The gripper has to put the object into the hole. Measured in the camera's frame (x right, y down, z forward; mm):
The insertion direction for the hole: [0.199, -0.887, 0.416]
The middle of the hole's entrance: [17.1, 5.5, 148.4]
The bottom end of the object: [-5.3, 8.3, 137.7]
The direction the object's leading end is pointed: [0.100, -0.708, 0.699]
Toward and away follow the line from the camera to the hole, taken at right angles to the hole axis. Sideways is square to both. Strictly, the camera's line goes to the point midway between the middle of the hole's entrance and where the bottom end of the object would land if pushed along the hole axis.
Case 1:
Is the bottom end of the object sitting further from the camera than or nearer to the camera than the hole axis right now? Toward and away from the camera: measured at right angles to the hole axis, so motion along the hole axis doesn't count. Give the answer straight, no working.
nearer
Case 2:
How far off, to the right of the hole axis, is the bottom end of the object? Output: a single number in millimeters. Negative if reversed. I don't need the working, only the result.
-20.8
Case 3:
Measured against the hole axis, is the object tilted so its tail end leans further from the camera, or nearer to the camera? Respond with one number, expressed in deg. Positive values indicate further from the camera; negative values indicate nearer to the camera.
-19.7
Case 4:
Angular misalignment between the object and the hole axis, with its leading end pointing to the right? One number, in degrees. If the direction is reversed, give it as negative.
-4.3
